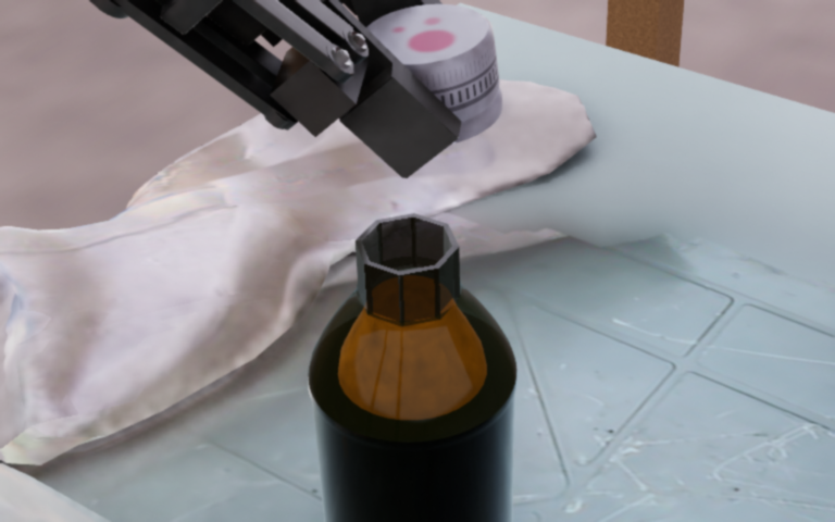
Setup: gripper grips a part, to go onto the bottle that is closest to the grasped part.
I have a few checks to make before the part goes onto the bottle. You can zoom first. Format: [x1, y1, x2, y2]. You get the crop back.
[230, 0, 670, 440]
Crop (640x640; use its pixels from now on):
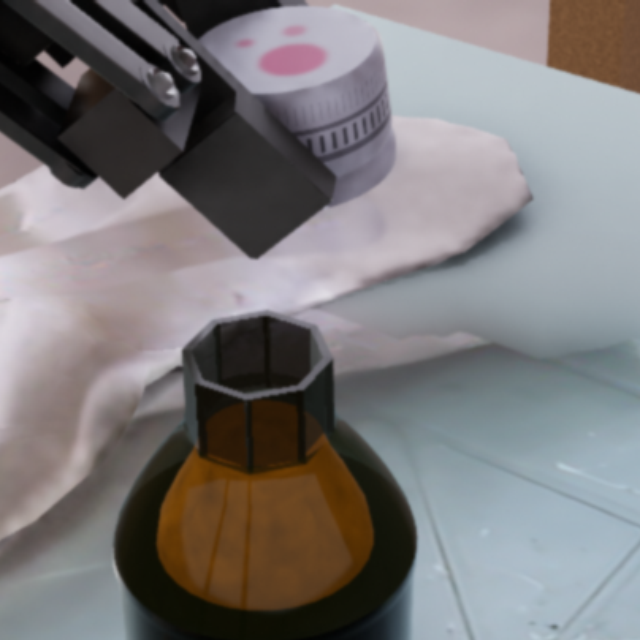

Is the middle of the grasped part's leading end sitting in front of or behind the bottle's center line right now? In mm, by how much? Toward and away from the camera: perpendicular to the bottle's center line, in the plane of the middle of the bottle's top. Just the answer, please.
In front, 2.9 mm
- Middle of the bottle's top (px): (255, 353)
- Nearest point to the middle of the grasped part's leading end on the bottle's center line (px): (247, 153)
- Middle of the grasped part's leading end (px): (296, 162)

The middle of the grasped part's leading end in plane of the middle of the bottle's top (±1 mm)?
No
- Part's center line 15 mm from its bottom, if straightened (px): (294, 71)
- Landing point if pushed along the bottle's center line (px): (302, 363)
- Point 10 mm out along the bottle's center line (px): (253, 301)

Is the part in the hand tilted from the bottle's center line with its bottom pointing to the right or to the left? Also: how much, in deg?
Right, 5°

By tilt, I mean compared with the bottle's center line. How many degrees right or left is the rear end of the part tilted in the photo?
5° left.

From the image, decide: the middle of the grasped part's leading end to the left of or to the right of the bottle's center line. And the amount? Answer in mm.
Right, 7.1 mm

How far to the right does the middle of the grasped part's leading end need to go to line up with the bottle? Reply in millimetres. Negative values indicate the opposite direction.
-7.1

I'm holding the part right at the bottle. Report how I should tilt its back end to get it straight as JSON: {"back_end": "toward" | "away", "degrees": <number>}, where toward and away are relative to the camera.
{"back_end": "toward", "degrees": 2}
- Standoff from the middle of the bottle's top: 36.4 mm
